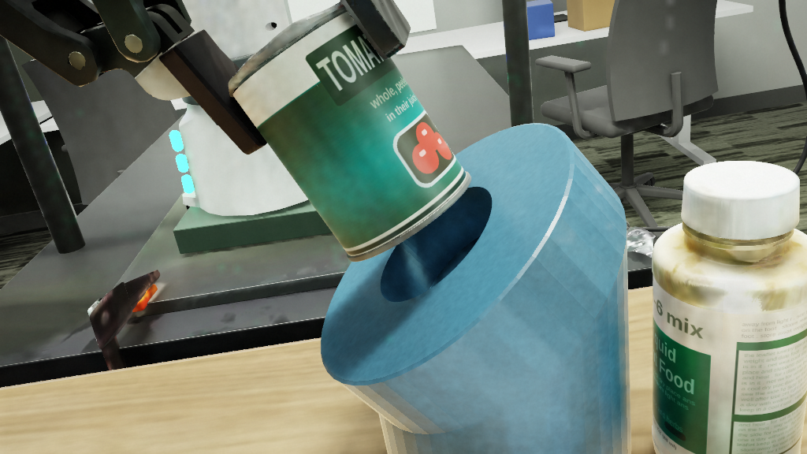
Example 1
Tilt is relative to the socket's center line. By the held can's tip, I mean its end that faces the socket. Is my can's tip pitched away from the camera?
No.
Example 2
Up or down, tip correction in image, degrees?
Up 12°
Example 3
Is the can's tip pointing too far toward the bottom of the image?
Yes
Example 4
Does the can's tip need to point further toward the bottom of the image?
No
